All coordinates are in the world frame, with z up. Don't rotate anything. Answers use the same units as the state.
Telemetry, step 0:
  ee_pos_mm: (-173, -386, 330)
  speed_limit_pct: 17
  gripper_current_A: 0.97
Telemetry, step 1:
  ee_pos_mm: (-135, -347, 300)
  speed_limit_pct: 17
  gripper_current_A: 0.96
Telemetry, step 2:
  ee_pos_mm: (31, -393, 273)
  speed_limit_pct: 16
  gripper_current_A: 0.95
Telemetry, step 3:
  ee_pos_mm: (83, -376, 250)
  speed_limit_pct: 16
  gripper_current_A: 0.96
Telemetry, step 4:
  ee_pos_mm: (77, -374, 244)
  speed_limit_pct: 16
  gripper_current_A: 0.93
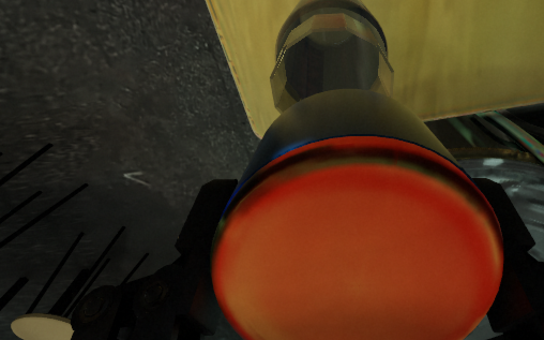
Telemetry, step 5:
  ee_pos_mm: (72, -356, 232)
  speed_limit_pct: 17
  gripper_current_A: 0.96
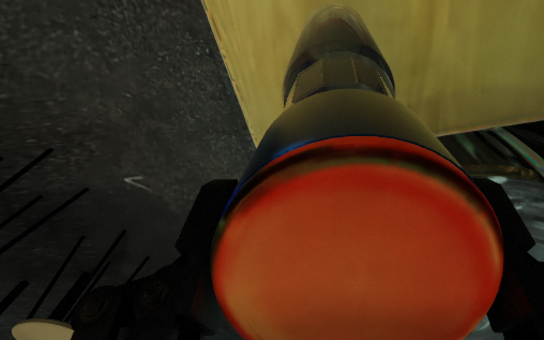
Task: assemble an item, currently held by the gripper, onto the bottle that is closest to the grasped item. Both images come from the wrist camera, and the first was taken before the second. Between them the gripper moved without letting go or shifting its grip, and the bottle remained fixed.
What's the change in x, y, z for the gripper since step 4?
(-5, 18, -12)
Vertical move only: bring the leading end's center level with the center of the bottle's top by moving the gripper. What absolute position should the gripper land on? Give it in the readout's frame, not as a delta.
(72, -356, 203)
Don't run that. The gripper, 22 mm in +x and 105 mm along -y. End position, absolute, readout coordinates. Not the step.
(94, -461, 232)
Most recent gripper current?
0.96 A
